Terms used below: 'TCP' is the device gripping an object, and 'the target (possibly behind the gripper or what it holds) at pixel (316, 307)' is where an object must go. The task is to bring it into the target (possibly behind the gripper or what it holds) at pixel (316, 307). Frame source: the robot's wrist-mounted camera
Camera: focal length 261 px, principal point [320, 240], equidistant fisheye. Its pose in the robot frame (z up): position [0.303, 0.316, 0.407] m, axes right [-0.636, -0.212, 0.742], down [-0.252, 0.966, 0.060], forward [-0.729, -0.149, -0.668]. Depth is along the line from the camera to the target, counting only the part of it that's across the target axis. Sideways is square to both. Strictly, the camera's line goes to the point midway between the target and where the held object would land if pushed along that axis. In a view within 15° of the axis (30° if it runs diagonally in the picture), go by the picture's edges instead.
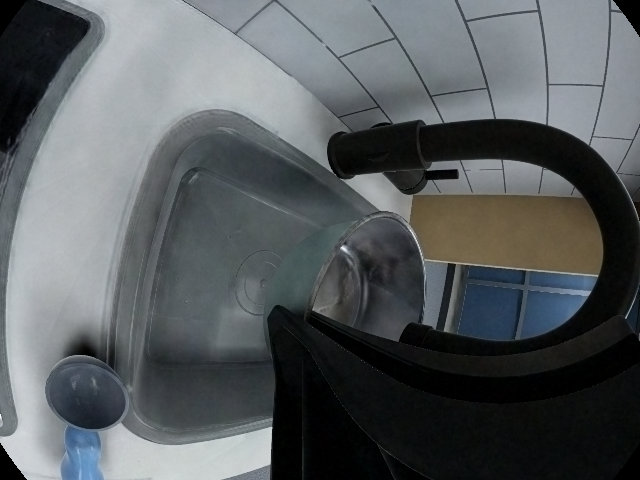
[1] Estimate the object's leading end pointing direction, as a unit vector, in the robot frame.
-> [-0.06, 0.01, -1.00]

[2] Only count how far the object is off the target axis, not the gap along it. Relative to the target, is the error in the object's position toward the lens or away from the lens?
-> Toward the lens

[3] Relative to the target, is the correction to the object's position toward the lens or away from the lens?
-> Away from the lens

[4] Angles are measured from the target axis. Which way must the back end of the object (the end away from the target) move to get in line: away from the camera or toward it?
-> Away from the camera

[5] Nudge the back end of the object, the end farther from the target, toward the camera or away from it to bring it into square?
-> Away from it

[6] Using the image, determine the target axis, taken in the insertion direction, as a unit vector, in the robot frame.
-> [0.00, 0.00, -1.00]

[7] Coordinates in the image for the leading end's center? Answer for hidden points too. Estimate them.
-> [321, 306]

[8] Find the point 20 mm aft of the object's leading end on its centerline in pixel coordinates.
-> [344, 313]

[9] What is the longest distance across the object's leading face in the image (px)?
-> 132

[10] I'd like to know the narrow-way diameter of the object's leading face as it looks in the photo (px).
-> 93

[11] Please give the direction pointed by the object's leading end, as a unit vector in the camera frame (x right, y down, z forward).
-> [-0.70, -0.04, 0.71]

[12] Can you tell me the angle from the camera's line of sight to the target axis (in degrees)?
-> 50

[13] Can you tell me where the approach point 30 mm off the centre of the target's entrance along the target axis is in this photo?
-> [353, 318]

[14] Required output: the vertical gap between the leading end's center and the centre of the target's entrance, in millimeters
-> 5

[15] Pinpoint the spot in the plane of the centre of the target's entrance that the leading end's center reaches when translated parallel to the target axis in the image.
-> [315, 304]

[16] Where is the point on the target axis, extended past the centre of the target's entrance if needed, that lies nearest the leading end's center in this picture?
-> [322, 309]
